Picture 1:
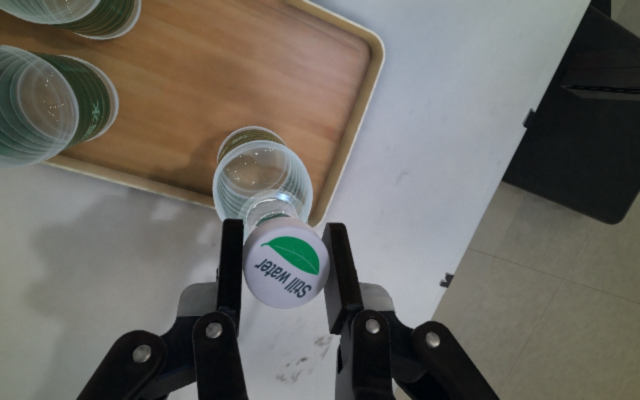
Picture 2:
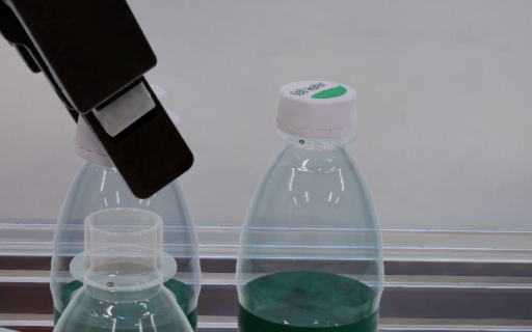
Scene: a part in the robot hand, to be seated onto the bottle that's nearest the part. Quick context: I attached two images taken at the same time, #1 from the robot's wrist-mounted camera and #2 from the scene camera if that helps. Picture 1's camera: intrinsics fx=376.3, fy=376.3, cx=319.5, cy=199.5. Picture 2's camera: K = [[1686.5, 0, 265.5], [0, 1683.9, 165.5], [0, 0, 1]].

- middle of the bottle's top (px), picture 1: (276, 236)
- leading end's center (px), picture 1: (283, 256)
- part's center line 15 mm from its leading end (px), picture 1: (288, 268)
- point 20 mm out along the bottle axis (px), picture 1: (282, 254)
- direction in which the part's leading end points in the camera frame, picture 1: [-0.22, -0.13, 0.97]
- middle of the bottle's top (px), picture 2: (123, 220)
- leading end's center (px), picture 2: (123, 156)
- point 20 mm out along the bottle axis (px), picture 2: (123, 161)
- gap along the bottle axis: 21.8 mm
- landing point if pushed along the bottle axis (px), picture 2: (123, 220)
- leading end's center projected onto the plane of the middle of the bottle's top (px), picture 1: (276, 235)

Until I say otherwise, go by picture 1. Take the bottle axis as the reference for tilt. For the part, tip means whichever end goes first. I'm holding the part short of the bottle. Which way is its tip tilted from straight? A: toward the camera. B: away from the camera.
B

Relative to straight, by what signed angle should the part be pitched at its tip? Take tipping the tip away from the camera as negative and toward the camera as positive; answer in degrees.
+9°
